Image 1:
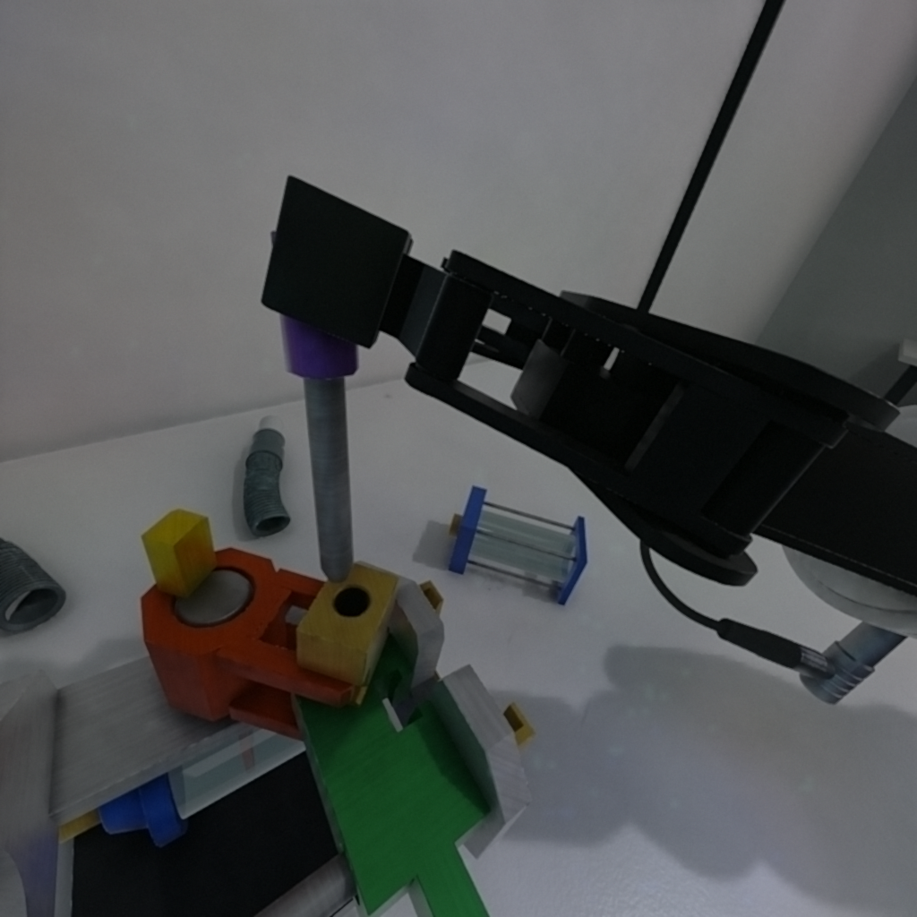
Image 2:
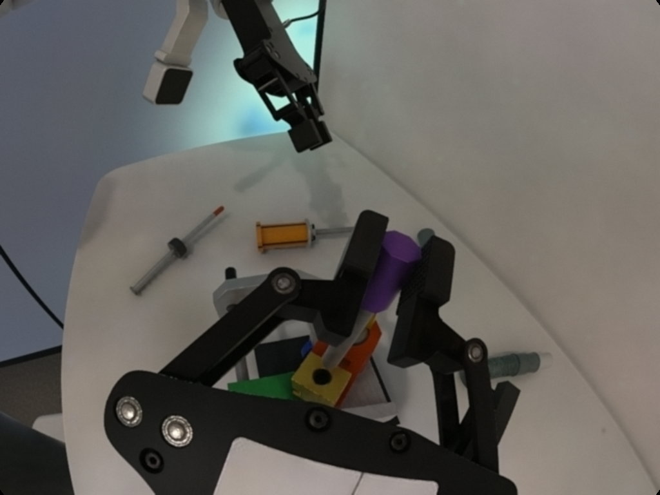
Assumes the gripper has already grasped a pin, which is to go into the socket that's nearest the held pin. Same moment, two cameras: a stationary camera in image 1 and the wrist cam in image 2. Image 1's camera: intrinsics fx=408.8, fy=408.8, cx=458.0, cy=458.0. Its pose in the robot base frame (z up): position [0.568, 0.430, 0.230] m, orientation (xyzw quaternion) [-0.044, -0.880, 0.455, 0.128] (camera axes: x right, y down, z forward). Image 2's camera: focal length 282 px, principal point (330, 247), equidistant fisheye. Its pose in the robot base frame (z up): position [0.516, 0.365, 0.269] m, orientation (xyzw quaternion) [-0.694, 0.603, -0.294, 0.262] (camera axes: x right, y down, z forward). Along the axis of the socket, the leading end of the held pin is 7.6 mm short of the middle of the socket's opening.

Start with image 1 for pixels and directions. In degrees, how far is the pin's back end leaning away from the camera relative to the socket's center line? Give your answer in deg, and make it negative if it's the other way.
10

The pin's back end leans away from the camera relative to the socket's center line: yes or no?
yes
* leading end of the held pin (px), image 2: (327, 364)
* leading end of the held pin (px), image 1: (338, 576)
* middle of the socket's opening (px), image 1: (352, 600)
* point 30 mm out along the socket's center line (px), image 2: (327, 351)
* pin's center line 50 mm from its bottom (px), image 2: (368, 301)
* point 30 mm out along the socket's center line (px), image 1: (358, 516)
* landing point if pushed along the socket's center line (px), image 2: (326, 370)

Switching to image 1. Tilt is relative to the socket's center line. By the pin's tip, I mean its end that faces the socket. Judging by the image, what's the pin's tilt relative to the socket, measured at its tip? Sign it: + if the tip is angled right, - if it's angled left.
5°
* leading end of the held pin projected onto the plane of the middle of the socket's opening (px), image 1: (337, 595)
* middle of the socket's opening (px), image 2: (321, 376)

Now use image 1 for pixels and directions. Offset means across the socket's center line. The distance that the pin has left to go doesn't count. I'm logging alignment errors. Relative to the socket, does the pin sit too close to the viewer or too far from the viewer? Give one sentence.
It sits too far from the viewer.

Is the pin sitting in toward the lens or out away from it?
out

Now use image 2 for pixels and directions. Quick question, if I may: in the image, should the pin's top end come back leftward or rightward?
It should come back 10° leftward.
